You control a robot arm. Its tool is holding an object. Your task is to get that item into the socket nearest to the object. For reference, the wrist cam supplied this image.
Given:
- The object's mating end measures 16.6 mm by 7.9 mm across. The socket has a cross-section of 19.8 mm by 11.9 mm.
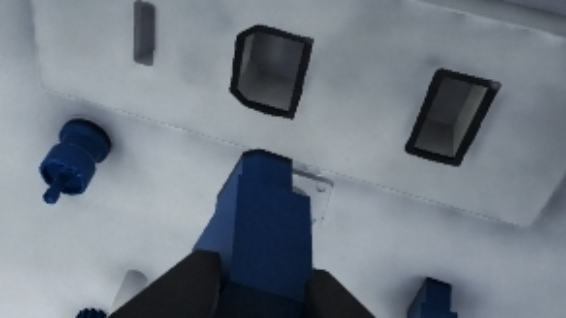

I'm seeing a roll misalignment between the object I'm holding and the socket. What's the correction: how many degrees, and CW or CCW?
15° CCW

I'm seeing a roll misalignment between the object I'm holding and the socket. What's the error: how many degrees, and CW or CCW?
15° CW

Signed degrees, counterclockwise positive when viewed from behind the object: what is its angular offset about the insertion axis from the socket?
-15

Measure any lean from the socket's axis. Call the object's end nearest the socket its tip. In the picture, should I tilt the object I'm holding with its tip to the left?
No

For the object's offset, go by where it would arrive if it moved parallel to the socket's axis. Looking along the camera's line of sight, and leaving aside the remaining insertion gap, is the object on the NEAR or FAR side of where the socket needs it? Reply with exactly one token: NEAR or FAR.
NEAR

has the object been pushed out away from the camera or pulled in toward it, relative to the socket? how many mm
pulled in toward the camera, 0.9 mm

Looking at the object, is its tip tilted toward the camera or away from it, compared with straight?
away

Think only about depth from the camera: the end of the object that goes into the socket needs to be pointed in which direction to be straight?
Toward the camera

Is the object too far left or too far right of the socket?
right

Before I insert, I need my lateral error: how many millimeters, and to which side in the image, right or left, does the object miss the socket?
3.6 mm, right

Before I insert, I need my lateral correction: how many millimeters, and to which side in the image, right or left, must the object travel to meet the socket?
3.6 mm, left
